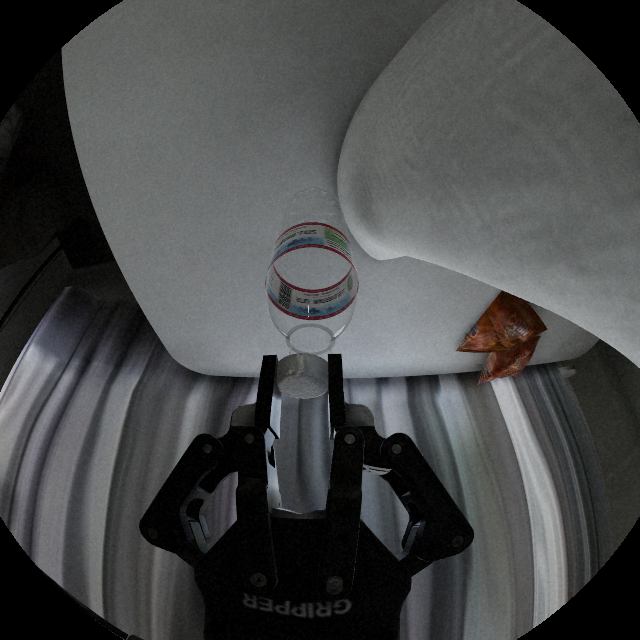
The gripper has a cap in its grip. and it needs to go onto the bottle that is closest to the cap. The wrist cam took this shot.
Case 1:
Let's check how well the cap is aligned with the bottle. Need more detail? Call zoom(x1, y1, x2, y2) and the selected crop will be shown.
zoom(250, 320, 350, 420)
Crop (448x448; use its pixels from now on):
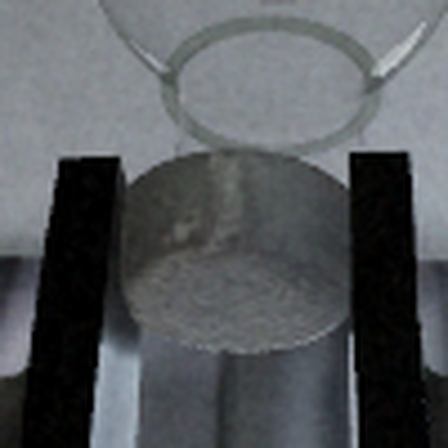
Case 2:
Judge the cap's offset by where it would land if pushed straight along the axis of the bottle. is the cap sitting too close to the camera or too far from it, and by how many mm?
too far from the camera, 2.7 mm
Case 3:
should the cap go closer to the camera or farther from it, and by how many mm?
closer to the camera, 2.7 mm
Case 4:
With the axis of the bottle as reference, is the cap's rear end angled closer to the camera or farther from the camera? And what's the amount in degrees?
Farther, 1°
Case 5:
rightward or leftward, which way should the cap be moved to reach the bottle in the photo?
rightward
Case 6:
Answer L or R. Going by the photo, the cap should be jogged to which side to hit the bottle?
R
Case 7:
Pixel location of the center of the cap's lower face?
[238, 216]
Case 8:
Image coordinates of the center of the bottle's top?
[270, 162]
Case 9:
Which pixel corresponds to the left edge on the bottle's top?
[175, 159]
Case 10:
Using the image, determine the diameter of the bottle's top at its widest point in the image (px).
187 px
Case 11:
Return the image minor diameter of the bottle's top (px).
108 px
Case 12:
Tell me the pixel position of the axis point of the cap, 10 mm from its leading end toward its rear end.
[237, 290]
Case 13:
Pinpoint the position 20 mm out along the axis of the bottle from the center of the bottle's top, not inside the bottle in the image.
[267, 310]
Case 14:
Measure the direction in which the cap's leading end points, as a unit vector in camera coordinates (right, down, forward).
[-0.02, -0.73, 0.68]
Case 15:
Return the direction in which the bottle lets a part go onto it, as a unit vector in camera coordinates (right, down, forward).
[-0.01, -0.72, 0.69]
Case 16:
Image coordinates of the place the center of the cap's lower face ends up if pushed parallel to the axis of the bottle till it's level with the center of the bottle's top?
[240, 174]
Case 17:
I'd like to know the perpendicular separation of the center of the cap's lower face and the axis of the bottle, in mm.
4.5 mm
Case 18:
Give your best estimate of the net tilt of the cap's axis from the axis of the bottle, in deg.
1°
